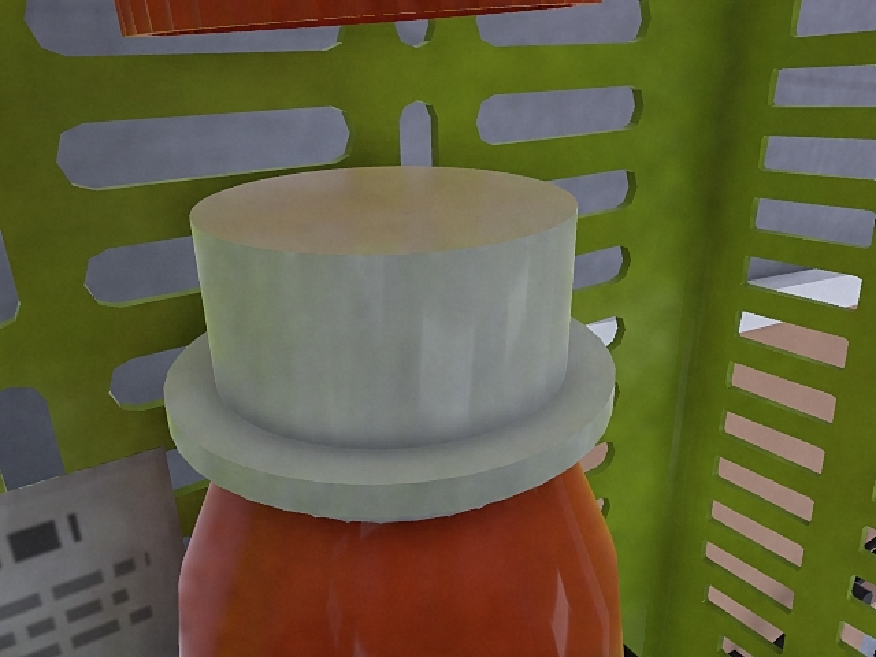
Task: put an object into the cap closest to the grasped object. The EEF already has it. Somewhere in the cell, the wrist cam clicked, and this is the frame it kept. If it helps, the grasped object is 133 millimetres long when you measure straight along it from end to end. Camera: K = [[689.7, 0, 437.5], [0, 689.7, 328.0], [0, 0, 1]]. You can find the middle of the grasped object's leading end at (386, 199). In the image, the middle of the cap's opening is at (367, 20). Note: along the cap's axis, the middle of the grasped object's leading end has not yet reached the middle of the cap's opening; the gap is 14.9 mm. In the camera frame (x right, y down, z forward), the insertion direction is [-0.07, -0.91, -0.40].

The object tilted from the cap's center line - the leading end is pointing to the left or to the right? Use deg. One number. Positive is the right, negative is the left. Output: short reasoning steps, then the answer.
Leading end at (386, 199)
50 mm back along its center line: (404, 616)
If it were straight, that would be at (426, 613)
The difference has a component of 22.6 px to the left
At about 8.41 px/mm, that's 22.6 / 8.41 = 2.7 mm
Its rear end leans asin(2.7 / 50) = 3° that way, so its leading end points to the right
Answer: 3
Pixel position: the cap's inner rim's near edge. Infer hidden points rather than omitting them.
(366, 16)
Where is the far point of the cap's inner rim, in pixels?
(367, 23)
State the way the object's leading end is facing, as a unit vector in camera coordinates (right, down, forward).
[-0.01, -0.92, -0.39]
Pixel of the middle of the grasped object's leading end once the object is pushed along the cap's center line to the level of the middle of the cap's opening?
(369, 19)
